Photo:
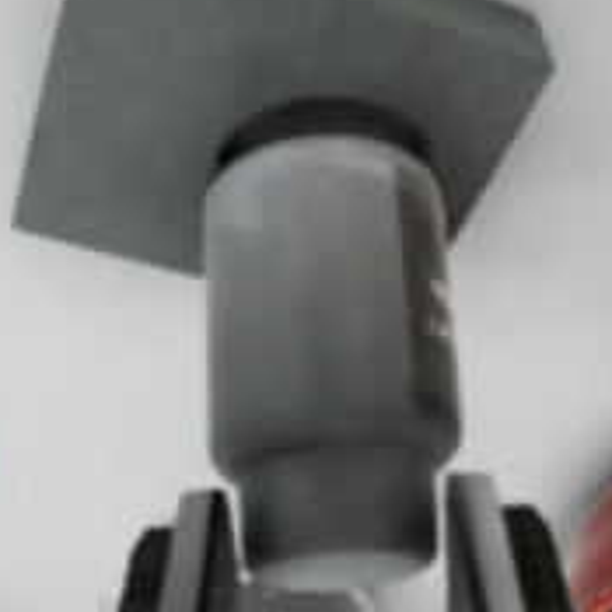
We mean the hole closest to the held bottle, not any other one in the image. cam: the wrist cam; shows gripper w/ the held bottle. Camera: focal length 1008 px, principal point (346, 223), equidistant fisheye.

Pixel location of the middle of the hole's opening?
(323, 186)

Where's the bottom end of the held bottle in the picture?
(321, 198)

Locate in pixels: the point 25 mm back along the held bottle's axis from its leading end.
(327, 314)

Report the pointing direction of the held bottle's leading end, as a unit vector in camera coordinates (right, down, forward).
[-0.06, -0.83, 0.56]

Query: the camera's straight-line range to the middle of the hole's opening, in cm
19.9 cm

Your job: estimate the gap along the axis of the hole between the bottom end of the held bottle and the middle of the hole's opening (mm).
8 mm

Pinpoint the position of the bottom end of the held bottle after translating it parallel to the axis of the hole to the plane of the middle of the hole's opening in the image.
(320, 172)

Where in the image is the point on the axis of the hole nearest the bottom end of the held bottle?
(324, 211)

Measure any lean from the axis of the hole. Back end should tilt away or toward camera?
toward

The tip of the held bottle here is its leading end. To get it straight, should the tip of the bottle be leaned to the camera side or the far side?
Lean it 16.0° to the far side.

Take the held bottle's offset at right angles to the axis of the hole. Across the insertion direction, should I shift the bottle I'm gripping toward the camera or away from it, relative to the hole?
I should shift it away from the camera.

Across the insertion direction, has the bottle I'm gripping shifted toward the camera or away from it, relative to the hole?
It has shifted toward the camera.

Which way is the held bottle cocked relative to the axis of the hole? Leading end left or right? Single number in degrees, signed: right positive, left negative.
-0.8

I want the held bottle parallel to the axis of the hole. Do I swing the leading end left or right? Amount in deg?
right, 0.8°
